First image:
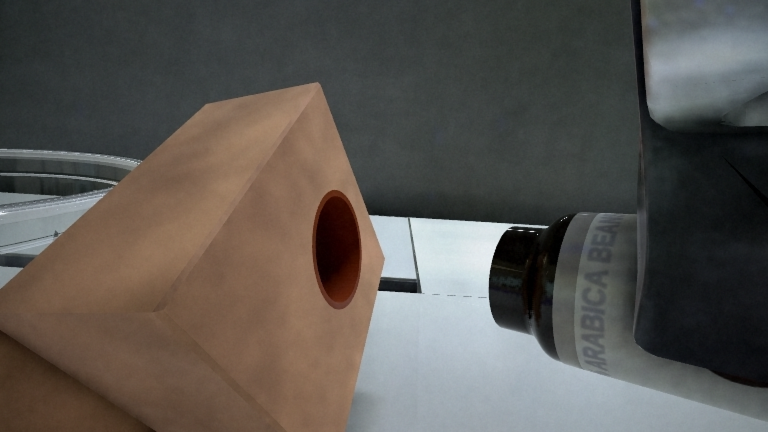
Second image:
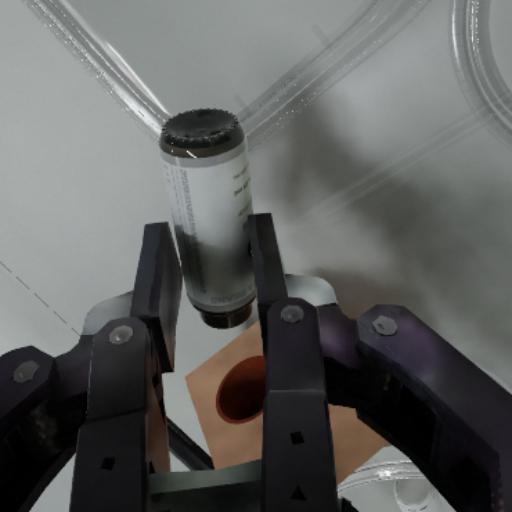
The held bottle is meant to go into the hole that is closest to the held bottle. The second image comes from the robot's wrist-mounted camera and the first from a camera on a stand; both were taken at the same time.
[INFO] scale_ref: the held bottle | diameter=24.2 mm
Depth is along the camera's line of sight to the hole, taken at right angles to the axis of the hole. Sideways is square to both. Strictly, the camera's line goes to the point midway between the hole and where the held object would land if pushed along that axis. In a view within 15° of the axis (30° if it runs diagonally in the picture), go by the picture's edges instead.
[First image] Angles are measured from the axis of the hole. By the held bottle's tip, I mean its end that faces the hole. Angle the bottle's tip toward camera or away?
toward
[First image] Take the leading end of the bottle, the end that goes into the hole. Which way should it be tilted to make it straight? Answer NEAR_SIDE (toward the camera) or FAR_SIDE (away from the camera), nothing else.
NEAR_SIDE
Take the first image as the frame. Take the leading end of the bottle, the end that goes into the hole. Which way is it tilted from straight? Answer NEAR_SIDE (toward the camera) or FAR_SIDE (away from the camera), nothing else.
FAR_SIDE
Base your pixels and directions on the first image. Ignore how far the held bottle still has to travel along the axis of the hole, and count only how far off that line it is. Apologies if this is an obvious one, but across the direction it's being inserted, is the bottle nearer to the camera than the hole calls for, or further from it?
nearer
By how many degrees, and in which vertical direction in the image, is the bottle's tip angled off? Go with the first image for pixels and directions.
9° up
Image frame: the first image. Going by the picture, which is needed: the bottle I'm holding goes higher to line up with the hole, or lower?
higher
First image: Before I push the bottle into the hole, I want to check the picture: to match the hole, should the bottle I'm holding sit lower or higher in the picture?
higher
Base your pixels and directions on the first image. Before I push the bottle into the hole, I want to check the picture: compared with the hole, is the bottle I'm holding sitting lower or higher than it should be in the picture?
lower
